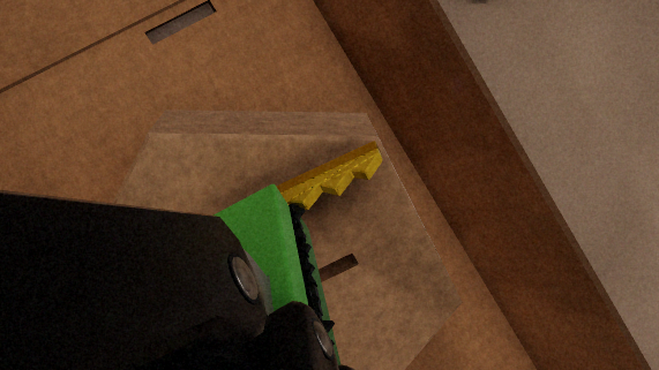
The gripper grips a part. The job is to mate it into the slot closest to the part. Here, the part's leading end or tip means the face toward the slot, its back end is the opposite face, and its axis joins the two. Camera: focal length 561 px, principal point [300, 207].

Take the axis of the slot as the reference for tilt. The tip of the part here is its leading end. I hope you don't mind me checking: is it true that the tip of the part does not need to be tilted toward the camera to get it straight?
Yes

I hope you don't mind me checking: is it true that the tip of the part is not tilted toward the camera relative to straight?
No

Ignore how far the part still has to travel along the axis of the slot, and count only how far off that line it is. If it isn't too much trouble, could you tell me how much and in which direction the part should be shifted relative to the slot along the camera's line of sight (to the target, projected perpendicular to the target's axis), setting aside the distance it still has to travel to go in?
31.2 mm away from the camera

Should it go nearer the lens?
No

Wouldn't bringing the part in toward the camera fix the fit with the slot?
No
